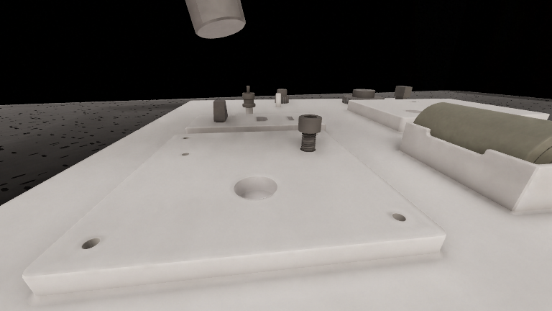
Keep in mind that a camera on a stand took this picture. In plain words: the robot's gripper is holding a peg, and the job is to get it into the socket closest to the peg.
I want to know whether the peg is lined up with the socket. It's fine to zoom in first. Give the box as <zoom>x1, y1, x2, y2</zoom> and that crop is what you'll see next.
<zoom>80, 0, 350, 270</zoom>
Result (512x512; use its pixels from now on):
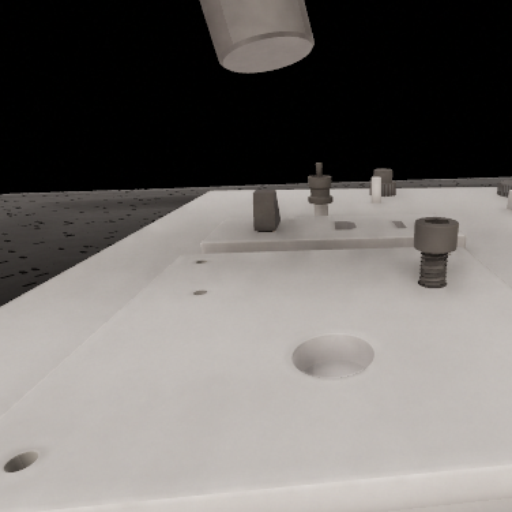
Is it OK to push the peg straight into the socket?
No. Tilt the peg's upper end 12.5° to the right and 8.4° nearer to the camera, pivoting on its lower end. Move the peg 8.4 mm to the right and 6.6 mm nearer to the camera. Then slide it straight in.
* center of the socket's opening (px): (333, 353)
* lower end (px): (268, 56)
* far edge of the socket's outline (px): (330, 333)
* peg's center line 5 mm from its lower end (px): (259, 22)
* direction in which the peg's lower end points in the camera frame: [0.23, 0.93, 0.29]
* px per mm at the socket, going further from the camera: 2.5
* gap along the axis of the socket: 54.8 mm
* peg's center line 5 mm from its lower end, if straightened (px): (265, 20)
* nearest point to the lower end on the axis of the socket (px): (321, 51)
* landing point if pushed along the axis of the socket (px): (293, 341)
